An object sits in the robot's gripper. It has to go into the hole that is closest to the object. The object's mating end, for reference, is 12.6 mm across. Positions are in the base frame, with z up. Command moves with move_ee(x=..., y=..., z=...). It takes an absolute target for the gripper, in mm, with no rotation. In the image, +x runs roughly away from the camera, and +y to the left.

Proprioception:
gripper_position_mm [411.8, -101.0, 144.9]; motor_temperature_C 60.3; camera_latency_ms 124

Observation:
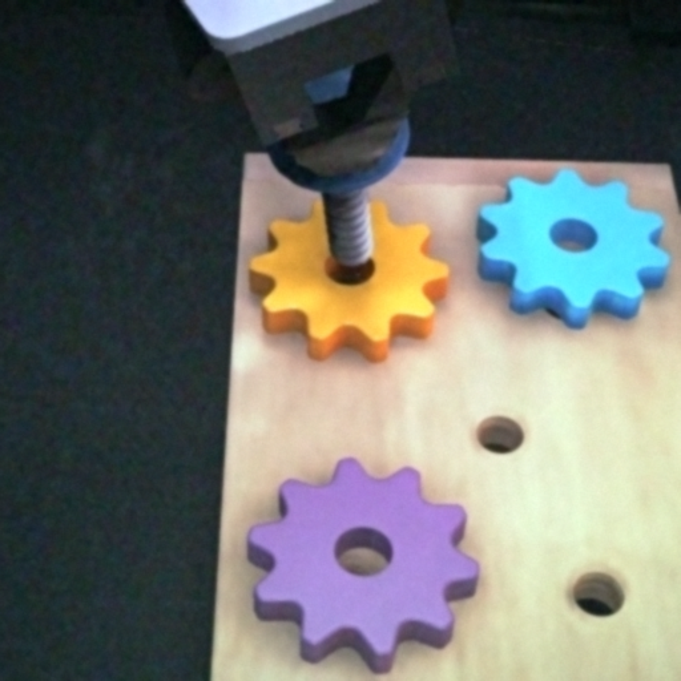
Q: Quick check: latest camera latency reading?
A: 124 ms
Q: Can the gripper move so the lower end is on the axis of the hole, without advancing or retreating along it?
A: move_ee(x=412.1, y=-100.8, z=144.9)
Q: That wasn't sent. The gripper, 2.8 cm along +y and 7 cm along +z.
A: move_ee(x=411.8, y=-73.0, z=214.9)
